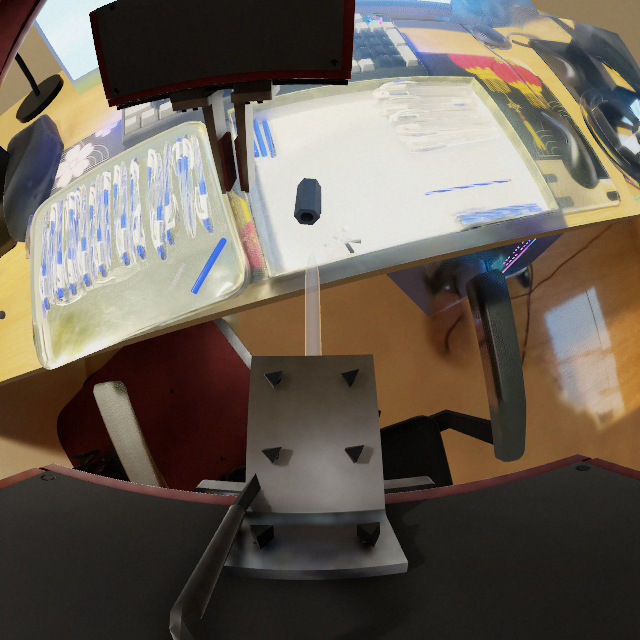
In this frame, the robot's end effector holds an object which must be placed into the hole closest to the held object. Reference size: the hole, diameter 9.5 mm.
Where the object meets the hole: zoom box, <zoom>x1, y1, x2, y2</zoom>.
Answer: <zoom>260, 200, 360, 300</zoom>
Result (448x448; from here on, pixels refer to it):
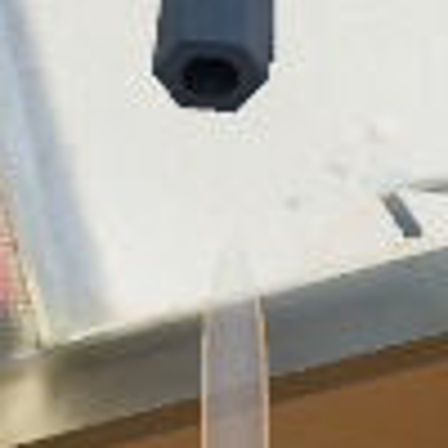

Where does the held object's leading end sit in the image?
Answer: [232, 248]

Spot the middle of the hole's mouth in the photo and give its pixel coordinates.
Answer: [209, 76]

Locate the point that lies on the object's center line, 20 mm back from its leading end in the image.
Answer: [233, 364]

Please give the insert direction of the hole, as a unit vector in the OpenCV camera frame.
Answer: [0.03, -0.90, 0.44]

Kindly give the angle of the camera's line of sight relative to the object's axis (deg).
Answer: 52

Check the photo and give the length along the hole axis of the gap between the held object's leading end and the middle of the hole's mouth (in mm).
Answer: 36.5

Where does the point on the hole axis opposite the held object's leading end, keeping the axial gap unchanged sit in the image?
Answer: [195, 256]

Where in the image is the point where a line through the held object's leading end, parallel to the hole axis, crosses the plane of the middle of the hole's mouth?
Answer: [243, 69]

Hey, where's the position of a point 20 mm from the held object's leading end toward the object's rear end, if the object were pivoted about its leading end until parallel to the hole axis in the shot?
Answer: [225, 365]

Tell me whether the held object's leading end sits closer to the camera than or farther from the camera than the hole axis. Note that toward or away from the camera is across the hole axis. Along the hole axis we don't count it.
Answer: closer

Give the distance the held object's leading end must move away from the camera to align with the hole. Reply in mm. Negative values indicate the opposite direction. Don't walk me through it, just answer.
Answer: 2.3

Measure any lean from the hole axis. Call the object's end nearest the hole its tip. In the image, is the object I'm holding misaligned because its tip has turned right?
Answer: No

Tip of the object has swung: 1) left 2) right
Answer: 1
